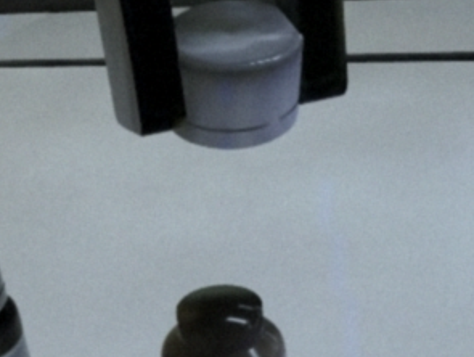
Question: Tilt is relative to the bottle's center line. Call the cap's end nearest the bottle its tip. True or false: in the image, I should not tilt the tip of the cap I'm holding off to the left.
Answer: True
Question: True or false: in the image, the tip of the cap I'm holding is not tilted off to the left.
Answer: False
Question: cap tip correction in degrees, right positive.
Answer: 3.5
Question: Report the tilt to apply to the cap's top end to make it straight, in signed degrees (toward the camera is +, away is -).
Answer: -14.4°
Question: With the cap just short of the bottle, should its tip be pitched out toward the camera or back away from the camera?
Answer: Out toward the camera
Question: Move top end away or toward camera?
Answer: away
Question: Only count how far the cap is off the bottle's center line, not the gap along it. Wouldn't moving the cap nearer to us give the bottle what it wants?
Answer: Yes
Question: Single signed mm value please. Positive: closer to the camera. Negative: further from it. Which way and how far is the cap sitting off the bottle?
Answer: -0.9
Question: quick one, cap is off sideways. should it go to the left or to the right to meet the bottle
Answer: to the left
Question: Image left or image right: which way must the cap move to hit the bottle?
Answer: Image left
